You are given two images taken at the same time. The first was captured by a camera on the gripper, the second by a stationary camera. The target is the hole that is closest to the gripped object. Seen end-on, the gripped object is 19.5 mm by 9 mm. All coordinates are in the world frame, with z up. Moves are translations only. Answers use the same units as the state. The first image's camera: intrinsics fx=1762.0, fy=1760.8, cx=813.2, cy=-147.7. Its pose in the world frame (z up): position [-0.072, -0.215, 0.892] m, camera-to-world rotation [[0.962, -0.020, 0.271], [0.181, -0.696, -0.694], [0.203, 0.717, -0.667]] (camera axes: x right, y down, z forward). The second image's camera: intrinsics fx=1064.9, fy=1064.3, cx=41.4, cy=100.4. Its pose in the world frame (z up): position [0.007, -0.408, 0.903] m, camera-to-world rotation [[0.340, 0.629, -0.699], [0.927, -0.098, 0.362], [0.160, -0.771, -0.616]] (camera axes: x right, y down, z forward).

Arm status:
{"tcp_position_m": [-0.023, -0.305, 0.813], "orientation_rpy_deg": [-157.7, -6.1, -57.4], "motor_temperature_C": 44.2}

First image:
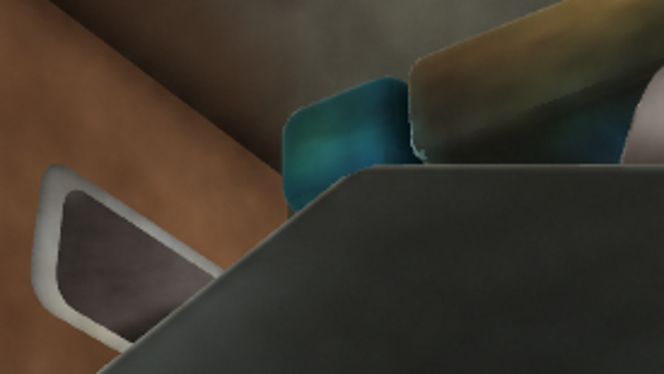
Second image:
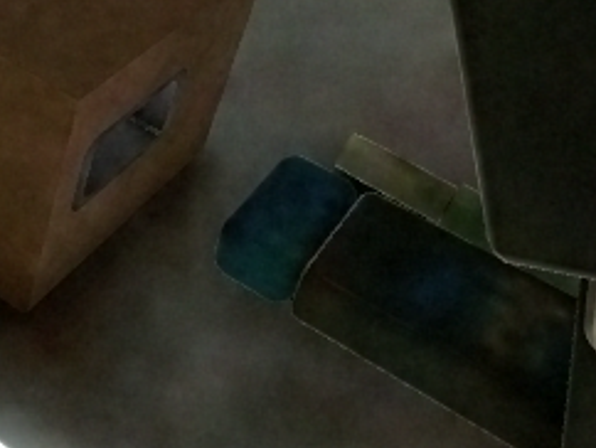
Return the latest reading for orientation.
[-157.7, -6.1, -57.4]

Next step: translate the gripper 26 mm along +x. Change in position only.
[0.026, 0.000, 0.000]
